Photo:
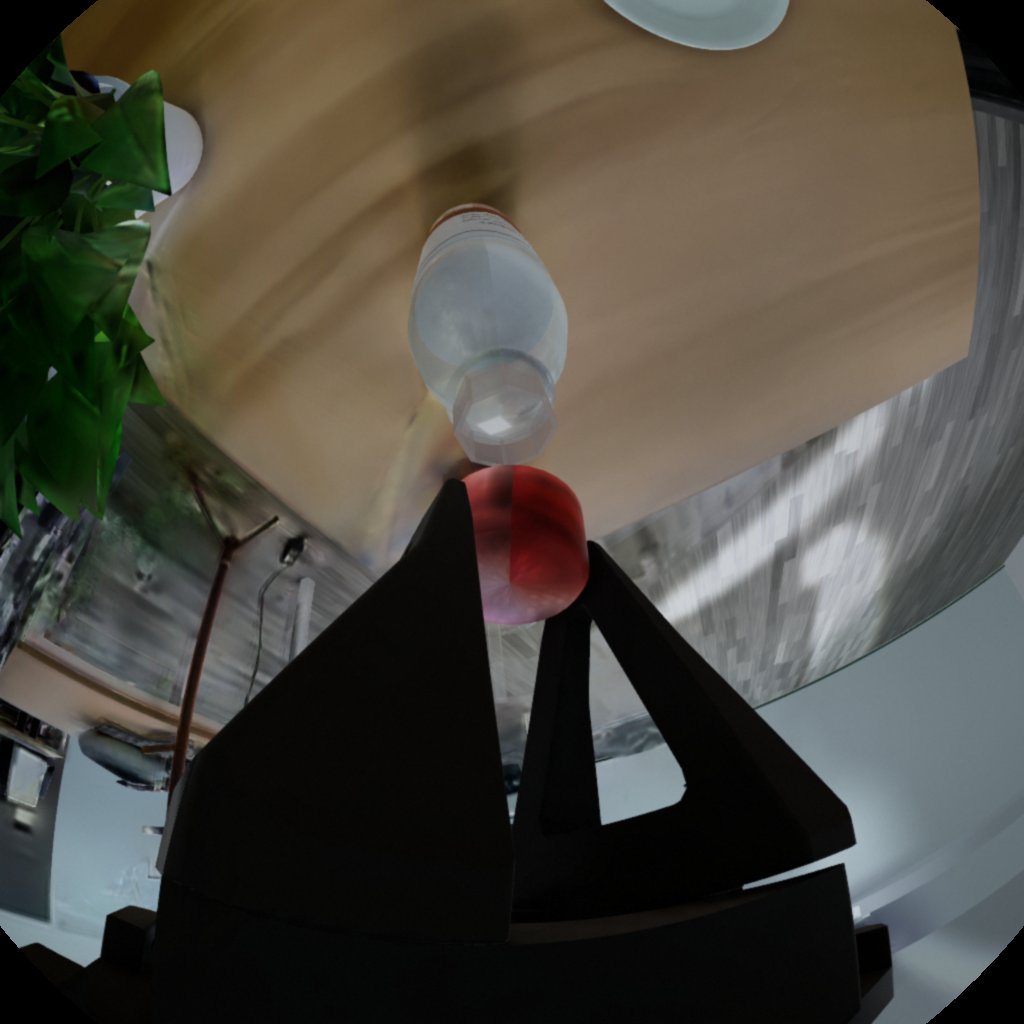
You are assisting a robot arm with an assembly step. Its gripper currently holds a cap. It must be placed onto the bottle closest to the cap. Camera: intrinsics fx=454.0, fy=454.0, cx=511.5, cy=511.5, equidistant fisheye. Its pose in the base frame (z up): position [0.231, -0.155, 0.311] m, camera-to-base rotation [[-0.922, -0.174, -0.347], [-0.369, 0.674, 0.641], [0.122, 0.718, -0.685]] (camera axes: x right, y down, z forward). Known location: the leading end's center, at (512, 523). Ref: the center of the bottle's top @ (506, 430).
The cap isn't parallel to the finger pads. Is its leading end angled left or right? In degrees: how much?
Left, 1 degree

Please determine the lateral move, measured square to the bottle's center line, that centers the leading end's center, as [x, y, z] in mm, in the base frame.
[0.5, -6.2, 0.0]

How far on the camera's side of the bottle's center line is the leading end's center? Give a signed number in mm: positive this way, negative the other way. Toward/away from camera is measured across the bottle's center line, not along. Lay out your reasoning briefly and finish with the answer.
Leading end at (512, 523), bottle at (506, 430)
Gap along the axis ≈ 27.1 mm
Pushed straight on, it lands at (499, 448)
Its miss has a component of 17.2 px away from the camera
Scale that way ≈ 3.01 px/mm
Offset = 17.2 / 3.01 = 5.7 mm
Final answer: -5.7

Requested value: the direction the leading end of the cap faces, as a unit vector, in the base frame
[-0.15, 0.02, -0.99]

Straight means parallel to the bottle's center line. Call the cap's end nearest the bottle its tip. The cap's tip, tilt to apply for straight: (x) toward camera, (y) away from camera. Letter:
x

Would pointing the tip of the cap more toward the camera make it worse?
No

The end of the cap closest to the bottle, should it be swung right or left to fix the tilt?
It should be swung left.

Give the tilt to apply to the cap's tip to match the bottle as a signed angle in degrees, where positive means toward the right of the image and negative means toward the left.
-7°

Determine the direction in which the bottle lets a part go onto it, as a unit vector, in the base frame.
[0.00, 0.00, -1.00]

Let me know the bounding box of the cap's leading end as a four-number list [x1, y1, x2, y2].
[441, 465, 583, 570]

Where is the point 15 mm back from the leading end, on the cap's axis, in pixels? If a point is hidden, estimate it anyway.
(510, 575)

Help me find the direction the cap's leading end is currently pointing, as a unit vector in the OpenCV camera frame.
[0.02, -0.67, 0.74]

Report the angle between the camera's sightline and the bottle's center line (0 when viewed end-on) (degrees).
36 degrees

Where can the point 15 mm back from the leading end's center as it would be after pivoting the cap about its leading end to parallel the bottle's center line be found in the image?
(521, 578)
